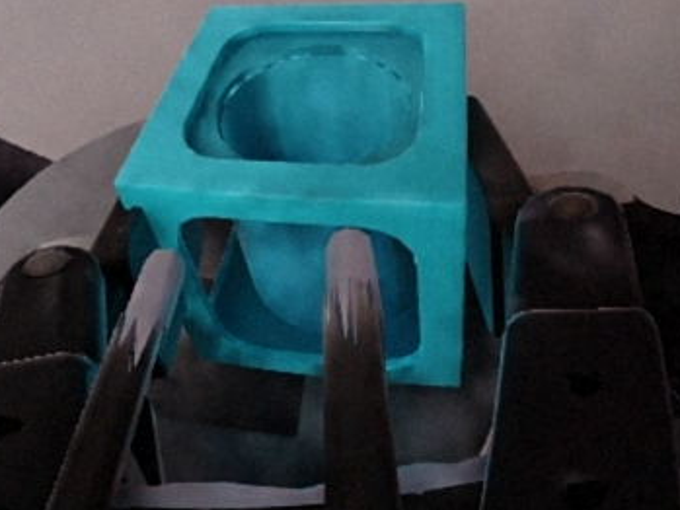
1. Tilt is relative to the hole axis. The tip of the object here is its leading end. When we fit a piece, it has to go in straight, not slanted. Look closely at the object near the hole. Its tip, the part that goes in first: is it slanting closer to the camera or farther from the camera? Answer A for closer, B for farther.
A

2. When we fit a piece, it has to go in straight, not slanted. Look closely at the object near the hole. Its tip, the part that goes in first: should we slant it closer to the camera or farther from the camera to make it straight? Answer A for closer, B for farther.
B

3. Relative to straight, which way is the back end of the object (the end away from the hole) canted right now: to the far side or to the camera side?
Far side

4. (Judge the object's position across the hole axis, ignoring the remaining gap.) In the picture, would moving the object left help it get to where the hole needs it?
Yes

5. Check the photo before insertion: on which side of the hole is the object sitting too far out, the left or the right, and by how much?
The right, 29.0 mm

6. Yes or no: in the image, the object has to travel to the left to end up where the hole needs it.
Yes

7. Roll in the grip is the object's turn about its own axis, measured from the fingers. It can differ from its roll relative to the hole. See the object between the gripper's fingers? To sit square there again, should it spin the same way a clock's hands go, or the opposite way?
It should spin the opposite way to a clock's hands, by 12°.

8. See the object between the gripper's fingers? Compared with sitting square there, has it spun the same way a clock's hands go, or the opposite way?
It has spun the same way as a clock's hands, by 12°.

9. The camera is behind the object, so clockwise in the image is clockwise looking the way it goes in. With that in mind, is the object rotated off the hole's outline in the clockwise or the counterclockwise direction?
It's rotated off in the clockwise direction.

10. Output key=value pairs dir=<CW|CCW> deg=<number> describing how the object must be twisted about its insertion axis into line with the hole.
dir=CCW deg=3

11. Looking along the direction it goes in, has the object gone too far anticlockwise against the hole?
No
